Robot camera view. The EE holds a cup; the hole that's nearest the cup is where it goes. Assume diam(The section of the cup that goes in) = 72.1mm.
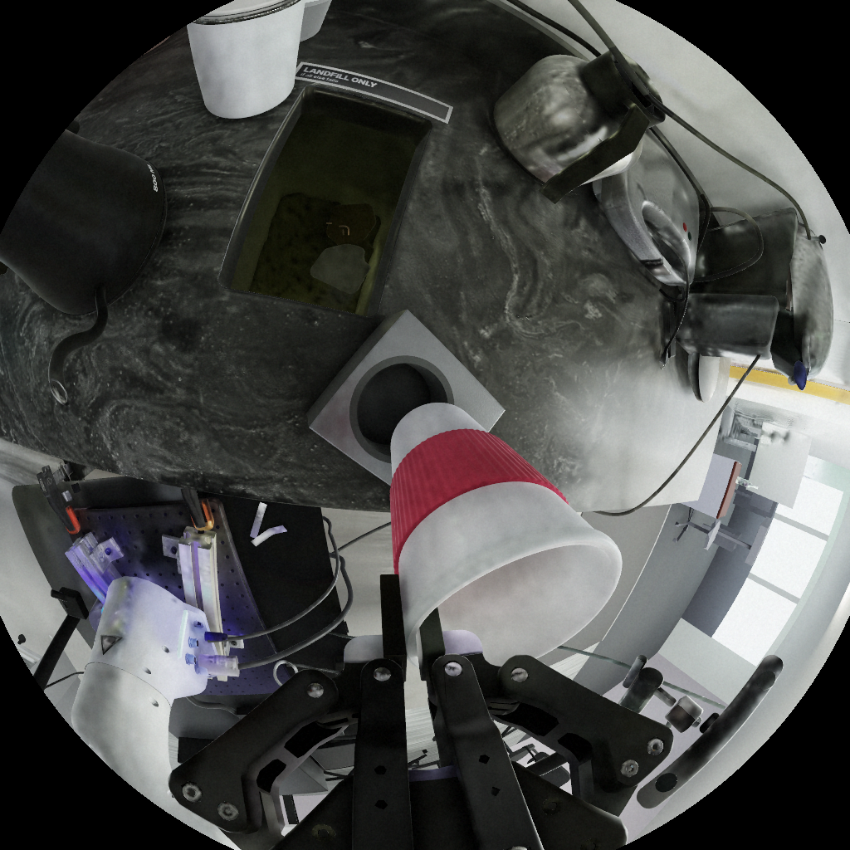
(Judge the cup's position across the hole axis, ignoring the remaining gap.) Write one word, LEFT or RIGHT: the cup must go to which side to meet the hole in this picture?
LEFT

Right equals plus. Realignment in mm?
-20.2 mm

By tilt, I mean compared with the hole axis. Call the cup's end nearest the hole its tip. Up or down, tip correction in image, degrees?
Down 8°

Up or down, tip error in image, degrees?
Up 8°

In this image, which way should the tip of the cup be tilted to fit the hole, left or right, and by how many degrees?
Left, 11 degrees

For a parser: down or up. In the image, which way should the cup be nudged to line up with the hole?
up
